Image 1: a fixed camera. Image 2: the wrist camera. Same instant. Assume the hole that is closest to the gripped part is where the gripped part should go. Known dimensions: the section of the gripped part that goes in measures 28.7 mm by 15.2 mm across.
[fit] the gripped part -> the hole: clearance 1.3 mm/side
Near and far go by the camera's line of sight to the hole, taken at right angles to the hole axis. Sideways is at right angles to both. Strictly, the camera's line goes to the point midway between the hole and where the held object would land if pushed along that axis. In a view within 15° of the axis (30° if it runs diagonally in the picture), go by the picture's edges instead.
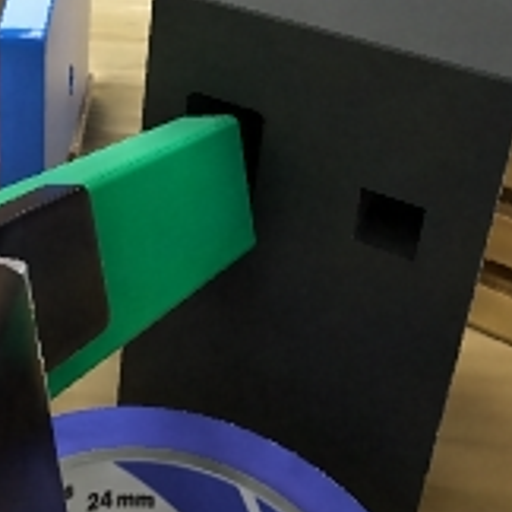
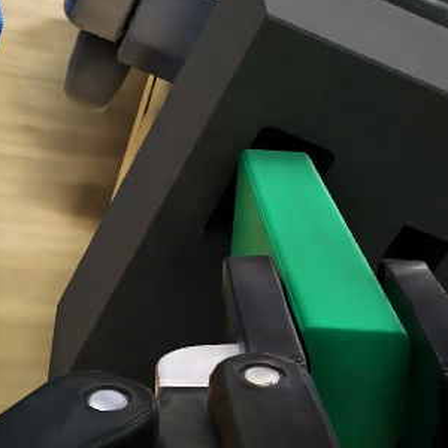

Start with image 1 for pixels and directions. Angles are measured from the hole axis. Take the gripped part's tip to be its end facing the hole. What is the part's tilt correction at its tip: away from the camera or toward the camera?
The tip needs 8.9° toward the camera.

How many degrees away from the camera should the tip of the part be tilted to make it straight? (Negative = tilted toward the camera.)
-8.9°

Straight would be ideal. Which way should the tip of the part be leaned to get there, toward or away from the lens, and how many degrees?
Toward the lens, 8.9°

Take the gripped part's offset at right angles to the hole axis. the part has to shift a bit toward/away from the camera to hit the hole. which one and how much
toward, 1.3 mm

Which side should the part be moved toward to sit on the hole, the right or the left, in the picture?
left

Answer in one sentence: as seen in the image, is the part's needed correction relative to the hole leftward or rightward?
Its needed correction is leftward.

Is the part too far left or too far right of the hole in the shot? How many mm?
Right, 2.0 mm

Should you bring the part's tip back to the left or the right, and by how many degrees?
The left, 10.3°

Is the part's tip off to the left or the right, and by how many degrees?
The right, 10.3°

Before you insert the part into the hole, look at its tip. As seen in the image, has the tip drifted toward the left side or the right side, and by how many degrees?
The right side, 10.3 degrees

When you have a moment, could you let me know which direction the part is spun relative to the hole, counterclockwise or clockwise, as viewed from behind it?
Counterclockwise

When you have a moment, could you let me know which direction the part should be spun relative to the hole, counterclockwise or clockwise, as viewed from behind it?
Clockwise

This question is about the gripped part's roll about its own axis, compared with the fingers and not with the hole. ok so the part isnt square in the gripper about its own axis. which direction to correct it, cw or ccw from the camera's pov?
ccw

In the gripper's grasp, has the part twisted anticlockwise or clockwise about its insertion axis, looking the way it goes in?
Clockwise

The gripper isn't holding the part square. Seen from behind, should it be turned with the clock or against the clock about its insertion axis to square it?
It should be turned against the clock.
